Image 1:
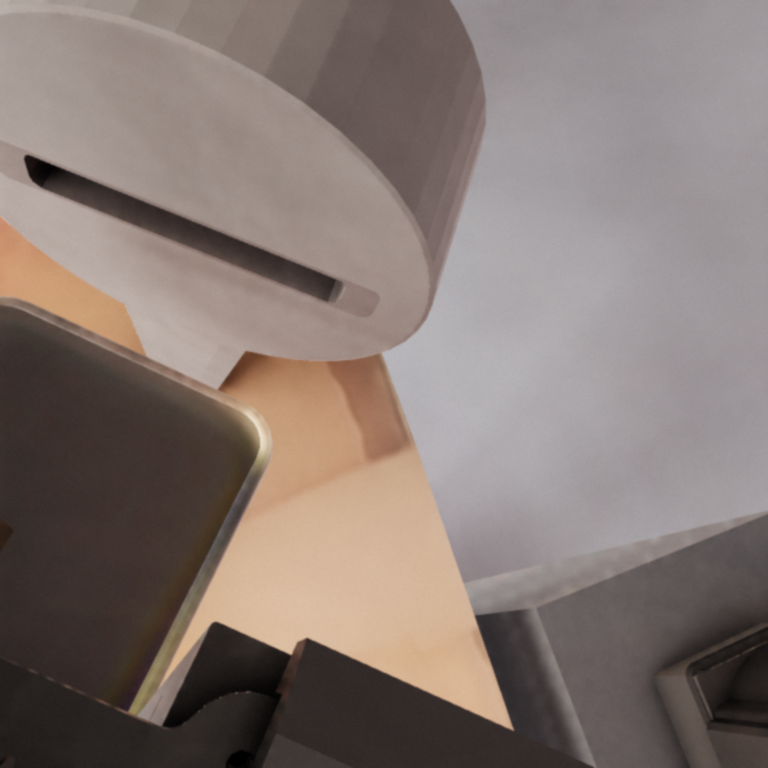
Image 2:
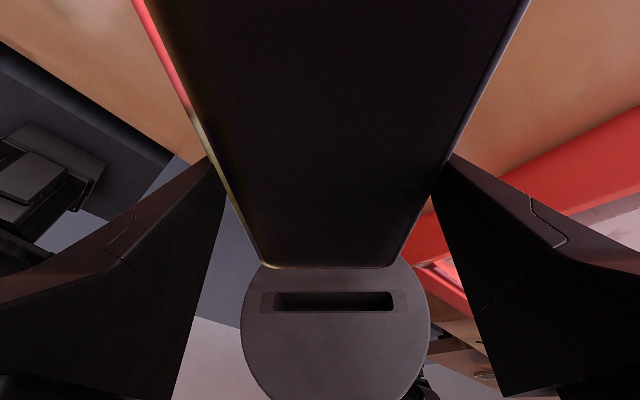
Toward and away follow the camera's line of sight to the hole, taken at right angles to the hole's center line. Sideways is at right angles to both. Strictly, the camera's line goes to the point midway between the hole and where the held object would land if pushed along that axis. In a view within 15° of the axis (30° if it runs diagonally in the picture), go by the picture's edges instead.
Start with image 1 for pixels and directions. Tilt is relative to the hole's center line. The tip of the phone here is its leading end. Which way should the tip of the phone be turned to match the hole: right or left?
Left
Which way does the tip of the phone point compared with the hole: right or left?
Right
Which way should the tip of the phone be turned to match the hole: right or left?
Left
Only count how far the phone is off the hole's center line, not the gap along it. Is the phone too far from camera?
Yes
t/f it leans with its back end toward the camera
true
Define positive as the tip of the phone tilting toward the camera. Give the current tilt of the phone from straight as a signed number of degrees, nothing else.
-5.3
